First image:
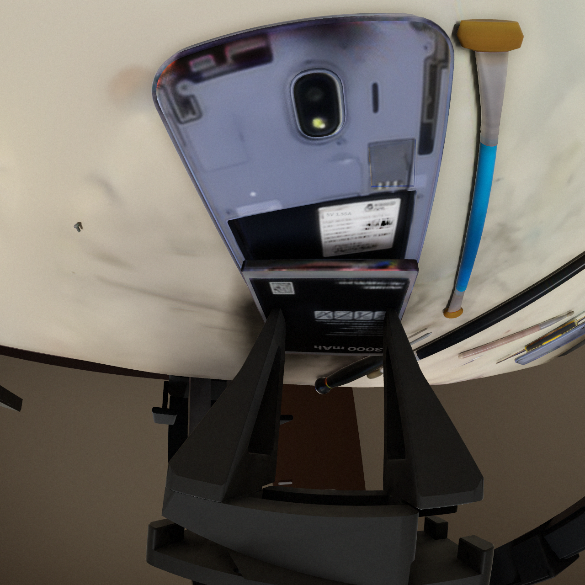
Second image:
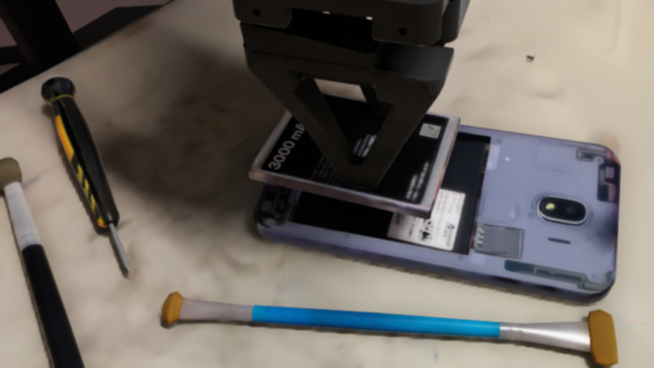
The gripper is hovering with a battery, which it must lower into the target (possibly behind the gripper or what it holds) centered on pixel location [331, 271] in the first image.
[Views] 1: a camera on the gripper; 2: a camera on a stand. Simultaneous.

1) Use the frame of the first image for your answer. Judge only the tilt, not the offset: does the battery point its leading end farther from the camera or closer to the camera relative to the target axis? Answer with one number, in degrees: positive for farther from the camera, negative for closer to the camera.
2.1
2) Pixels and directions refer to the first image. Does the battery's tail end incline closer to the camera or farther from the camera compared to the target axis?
closer
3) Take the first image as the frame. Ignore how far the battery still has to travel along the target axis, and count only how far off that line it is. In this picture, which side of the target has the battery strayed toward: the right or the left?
It has strayed toward the left.
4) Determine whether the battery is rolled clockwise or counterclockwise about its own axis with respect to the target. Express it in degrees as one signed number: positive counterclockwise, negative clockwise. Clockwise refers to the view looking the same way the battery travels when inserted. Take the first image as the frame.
-2.4
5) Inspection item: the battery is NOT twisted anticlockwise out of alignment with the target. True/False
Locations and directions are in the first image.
True
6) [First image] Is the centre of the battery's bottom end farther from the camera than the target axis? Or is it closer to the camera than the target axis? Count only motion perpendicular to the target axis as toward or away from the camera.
farther
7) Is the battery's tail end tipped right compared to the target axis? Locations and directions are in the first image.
no
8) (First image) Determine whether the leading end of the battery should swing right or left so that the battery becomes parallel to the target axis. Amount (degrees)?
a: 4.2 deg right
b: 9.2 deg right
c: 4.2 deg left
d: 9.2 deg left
d
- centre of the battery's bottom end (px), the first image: [331, 314]
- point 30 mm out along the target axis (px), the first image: [342, 335]
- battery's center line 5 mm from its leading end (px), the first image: [331, 323]
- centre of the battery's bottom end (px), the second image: [358, 151]
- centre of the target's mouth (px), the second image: [392, 177]
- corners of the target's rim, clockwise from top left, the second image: [328, 112], [492, 136], [469, 256], [287, 221]
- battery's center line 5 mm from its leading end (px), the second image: [358, 142]
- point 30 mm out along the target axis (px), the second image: [391, 134]
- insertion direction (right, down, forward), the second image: [0.10, 0.60, 0.80]
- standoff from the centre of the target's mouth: 12 mm
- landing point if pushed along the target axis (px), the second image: [359, 167]
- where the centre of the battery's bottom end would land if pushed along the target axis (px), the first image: [328, 292]
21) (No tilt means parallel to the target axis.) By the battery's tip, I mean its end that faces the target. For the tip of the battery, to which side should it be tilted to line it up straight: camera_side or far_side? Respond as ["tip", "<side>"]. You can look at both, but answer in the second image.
["tip", "far_side"]
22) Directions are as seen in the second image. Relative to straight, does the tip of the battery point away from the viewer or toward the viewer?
toward
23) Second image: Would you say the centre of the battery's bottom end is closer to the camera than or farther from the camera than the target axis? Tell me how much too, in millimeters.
7 mm farther
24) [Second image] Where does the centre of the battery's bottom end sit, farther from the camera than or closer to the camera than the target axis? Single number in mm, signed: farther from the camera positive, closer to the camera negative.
7
